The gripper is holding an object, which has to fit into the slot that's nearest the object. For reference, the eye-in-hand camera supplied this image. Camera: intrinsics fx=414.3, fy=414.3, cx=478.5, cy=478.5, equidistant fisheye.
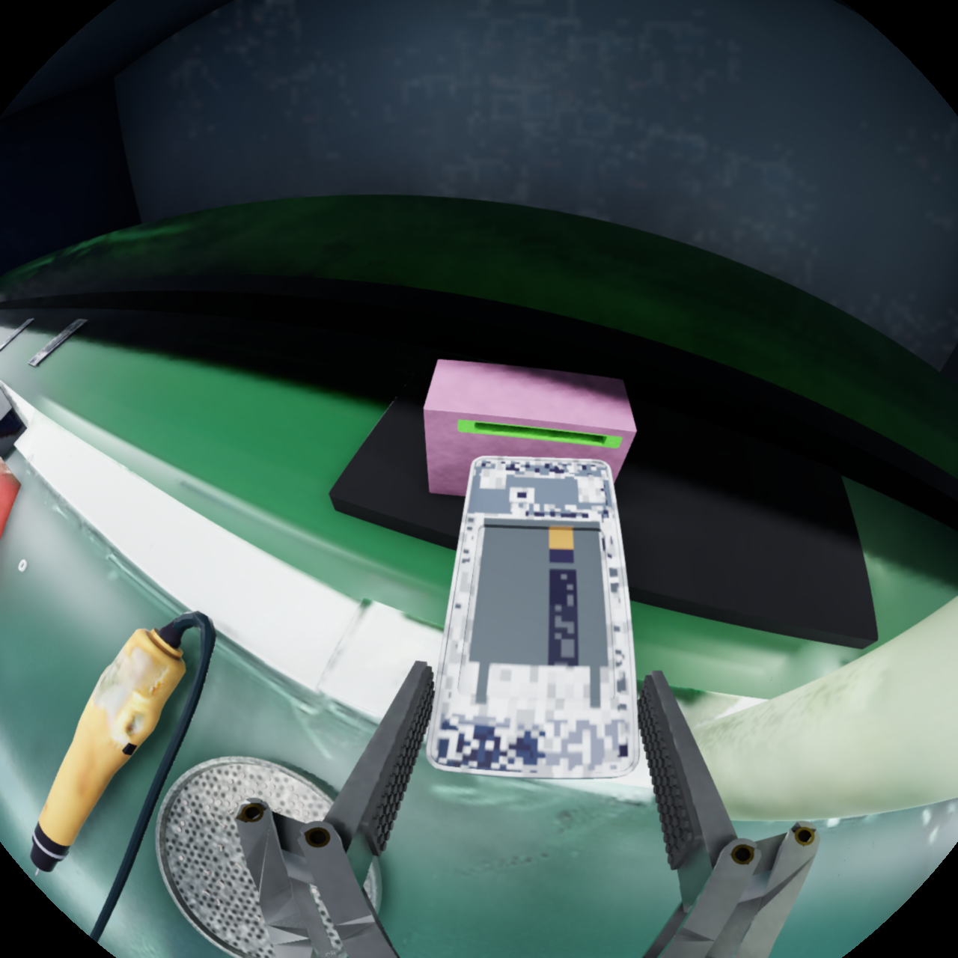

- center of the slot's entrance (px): [541, 433]
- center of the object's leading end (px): [541, 461]
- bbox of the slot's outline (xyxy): [474, 422, 607, 445]
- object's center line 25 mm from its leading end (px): [541, 493]
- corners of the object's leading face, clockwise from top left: [478, 454], [603, 458], [601, 467], [479, 463]
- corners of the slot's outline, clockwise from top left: [474, 422], [607, 436], [603, 445], [474, 431]
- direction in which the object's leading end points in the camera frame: [0.10, -0.71, 0.69]
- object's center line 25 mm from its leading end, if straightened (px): [541, 495]
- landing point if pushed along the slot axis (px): [540, 438]

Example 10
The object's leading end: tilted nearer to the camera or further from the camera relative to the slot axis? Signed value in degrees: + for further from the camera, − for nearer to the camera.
+4

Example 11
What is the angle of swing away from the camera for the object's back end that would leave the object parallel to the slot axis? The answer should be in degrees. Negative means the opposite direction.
+4

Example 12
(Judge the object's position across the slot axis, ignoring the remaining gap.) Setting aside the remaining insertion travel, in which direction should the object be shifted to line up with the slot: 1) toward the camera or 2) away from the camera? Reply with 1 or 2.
1

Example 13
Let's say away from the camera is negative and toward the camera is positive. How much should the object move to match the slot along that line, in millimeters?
+4 mm

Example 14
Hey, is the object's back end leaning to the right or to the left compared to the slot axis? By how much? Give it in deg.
0 deg

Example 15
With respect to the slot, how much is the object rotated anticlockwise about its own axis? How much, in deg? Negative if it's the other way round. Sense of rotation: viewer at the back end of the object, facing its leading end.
+6

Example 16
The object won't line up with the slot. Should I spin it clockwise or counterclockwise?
Spin it 6° clockwise.
